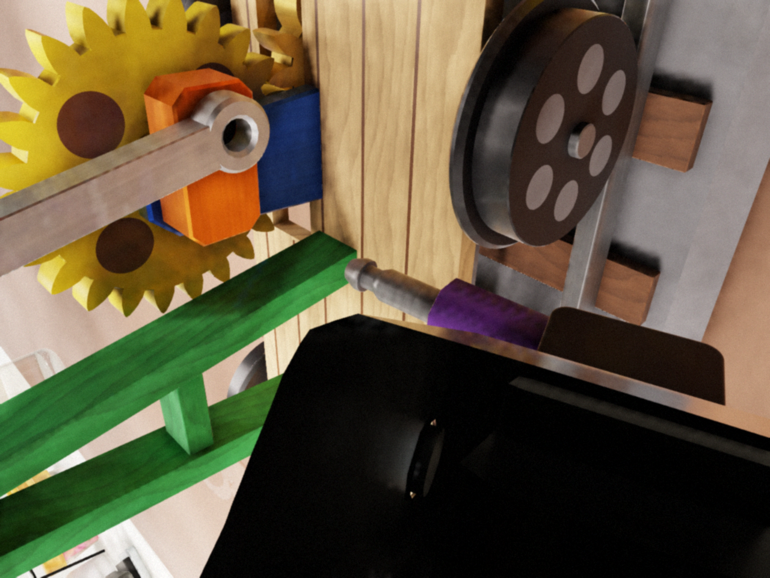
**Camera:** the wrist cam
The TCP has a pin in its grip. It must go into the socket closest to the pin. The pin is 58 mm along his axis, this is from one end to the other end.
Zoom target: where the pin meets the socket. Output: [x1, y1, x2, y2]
[180, 40, 520, 380]
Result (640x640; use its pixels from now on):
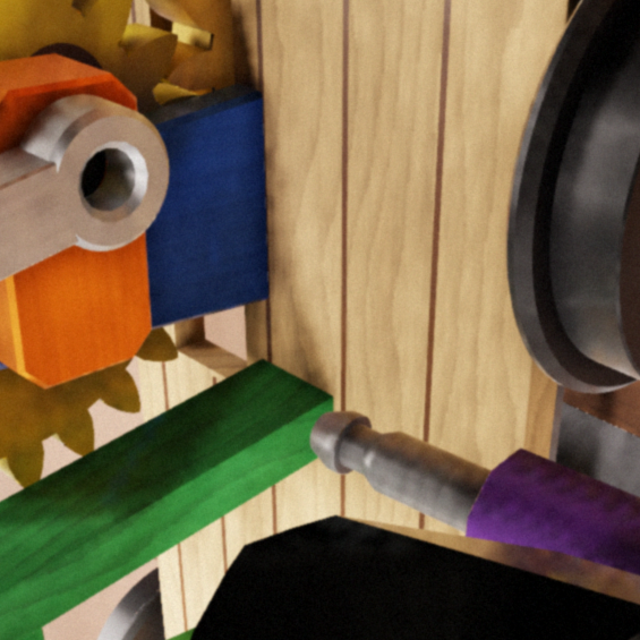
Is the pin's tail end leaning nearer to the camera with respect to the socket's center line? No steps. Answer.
no
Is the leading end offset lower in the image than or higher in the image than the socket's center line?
lower
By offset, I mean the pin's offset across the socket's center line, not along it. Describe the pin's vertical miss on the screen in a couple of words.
Too far down
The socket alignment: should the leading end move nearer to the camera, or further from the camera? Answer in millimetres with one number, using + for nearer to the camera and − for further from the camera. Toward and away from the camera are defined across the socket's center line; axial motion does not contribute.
10.3
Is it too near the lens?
No
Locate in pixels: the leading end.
[322, 431]
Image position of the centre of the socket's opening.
[113, 182]
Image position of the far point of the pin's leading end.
[336, 436]
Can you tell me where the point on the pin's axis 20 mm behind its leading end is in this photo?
[500, 511]
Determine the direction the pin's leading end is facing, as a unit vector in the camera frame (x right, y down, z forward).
[-0.80, -0.36, 0.47]
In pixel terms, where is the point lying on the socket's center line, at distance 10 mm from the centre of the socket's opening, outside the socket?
[173, 207]
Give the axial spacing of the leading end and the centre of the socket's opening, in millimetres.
30.7
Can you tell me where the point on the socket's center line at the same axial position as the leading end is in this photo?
[318, 269]
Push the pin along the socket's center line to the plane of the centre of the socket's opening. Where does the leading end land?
[131, 328]
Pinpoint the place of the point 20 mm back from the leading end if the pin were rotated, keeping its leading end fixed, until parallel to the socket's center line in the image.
[483, 518]
